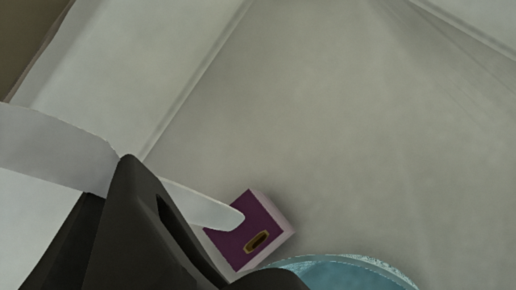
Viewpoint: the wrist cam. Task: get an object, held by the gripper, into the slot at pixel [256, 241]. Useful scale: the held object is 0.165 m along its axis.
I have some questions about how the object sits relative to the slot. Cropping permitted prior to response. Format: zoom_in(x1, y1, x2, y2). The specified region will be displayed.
zoom_in(180, 180, 280, 280)
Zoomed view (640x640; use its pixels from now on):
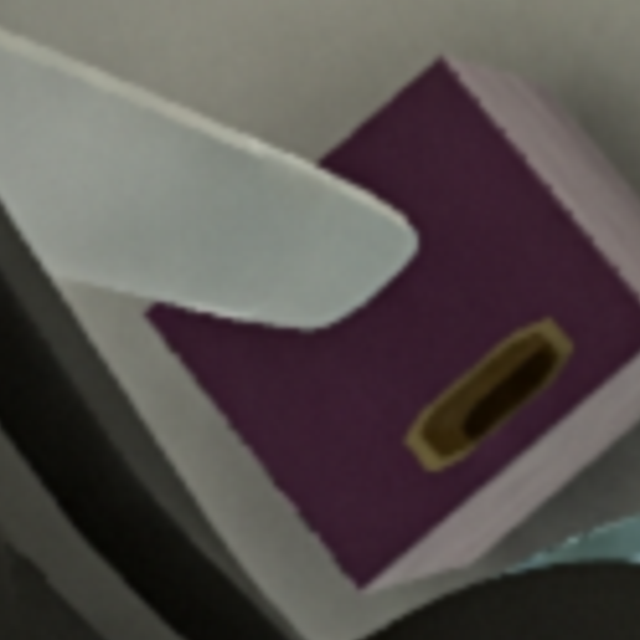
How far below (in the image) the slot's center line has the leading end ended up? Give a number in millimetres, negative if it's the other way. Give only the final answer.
-8.1
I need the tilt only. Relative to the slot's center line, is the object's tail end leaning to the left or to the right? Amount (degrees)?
left, 7 degrees
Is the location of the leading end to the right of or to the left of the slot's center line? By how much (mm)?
0.0 mm
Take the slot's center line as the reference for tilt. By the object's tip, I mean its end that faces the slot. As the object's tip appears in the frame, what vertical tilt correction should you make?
Tip tilted up
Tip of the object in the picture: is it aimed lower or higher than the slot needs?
lower
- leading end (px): x=371, y=278
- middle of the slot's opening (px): x=489, y=394
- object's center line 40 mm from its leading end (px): x=93, y=176
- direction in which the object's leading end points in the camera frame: [0.34, 0.26, 0.90]
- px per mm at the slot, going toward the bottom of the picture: 14.0
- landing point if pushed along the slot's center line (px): x=490, y=281
